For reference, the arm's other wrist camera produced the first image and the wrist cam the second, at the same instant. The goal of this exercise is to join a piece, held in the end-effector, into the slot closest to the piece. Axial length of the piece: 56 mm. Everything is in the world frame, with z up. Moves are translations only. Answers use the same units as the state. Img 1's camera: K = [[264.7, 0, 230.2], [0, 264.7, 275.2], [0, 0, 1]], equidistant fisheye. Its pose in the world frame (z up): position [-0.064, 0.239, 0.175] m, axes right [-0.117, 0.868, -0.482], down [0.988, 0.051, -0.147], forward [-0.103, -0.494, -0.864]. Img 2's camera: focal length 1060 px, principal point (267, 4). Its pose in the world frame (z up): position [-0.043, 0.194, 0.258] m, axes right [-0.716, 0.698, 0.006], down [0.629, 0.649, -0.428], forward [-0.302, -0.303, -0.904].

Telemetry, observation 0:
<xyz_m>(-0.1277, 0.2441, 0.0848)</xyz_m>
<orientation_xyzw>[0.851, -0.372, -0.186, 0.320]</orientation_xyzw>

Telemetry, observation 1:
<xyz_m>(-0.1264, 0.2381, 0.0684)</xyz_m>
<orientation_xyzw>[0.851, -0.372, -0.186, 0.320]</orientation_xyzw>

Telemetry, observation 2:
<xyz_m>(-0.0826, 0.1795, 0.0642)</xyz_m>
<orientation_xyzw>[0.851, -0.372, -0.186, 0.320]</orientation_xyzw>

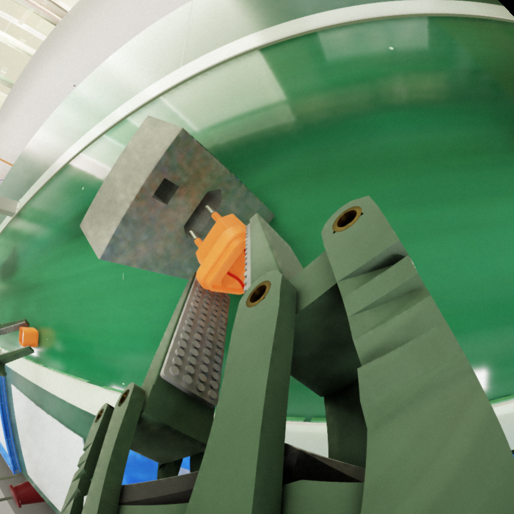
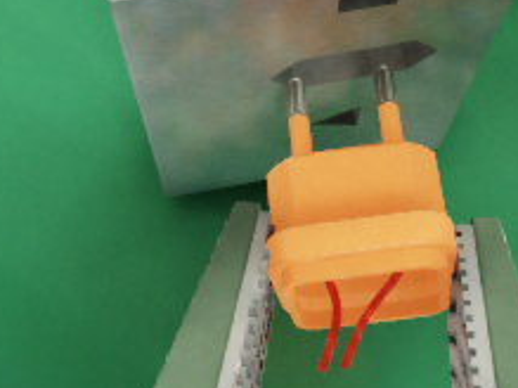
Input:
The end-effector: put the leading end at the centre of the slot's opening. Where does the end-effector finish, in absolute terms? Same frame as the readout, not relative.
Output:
(-0.0874, 0.1799, 0.0613)
